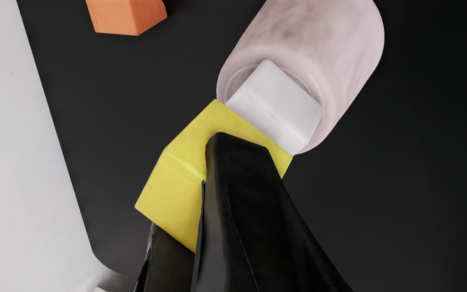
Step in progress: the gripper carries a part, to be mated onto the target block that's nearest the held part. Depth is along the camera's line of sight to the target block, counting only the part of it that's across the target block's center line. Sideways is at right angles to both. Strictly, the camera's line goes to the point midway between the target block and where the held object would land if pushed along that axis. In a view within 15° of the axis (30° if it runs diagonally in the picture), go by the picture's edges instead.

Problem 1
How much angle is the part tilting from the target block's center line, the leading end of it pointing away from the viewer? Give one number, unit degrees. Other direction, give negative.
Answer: 1.9

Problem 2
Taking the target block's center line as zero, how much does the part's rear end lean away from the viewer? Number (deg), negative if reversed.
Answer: -1.9

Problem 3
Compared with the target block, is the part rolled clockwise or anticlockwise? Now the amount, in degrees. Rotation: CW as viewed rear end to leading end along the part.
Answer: anticlockwise, 6.9°

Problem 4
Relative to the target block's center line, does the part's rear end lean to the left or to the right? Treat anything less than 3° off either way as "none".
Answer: none

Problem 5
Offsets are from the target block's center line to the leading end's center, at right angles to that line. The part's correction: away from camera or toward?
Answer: Toward the camera.

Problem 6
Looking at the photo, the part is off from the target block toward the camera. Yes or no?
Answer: No
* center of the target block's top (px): (250, 139)
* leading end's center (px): (234, 154)
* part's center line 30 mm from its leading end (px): (196, 206)
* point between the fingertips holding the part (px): (209, 170)
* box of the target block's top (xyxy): [200, 86, 308, 184]
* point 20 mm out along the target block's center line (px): (229, 171)
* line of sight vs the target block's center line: 42.1°
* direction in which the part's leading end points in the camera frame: [0.41, -0.53, 0.74]
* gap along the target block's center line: 8 mm
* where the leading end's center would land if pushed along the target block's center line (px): (243, 143)
